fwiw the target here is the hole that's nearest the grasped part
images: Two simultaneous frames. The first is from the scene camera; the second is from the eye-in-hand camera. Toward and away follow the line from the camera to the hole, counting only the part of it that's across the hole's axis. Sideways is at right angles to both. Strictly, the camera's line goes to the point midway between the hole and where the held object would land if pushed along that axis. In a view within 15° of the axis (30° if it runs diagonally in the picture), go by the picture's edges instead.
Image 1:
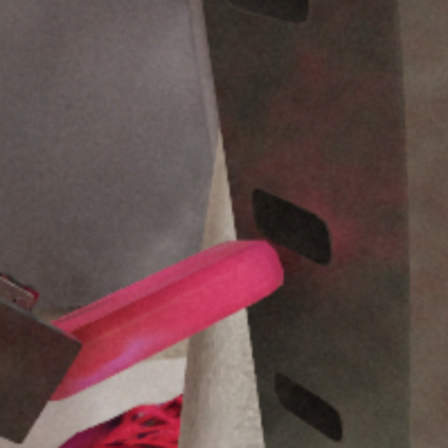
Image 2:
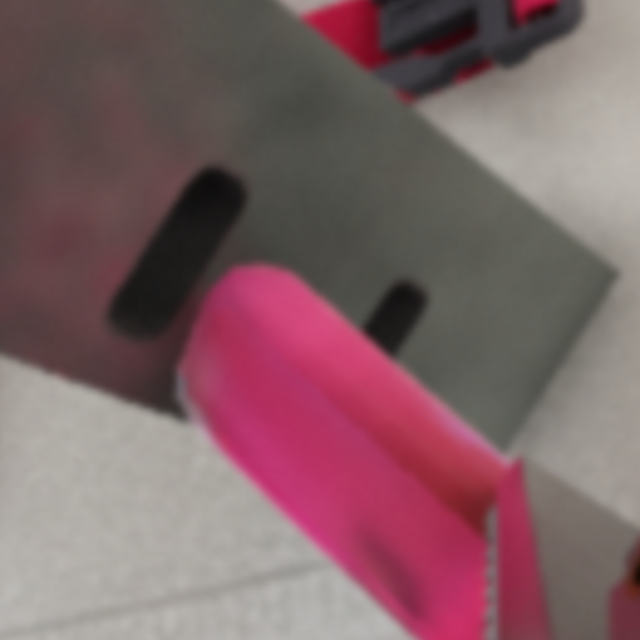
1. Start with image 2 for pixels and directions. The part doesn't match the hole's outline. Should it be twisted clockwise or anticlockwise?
clockwise
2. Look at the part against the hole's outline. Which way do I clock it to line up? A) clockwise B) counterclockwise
A
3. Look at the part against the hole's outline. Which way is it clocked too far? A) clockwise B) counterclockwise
B
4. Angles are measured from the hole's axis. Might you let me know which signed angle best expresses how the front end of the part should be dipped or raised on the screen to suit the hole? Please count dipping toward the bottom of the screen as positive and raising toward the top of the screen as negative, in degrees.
+5.0°
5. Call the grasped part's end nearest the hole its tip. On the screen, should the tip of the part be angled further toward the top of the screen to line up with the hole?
No
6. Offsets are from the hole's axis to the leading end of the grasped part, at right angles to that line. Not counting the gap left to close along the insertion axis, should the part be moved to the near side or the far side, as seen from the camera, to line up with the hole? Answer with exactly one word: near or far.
near
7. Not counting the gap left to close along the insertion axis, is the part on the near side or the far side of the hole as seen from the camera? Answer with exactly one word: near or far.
far
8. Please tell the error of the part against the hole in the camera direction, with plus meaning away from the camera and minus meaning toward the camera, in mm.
+9.0 mm
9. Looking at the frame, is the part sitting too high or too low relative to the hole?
Too low
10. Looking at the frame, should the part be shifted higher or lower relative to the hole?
Higher
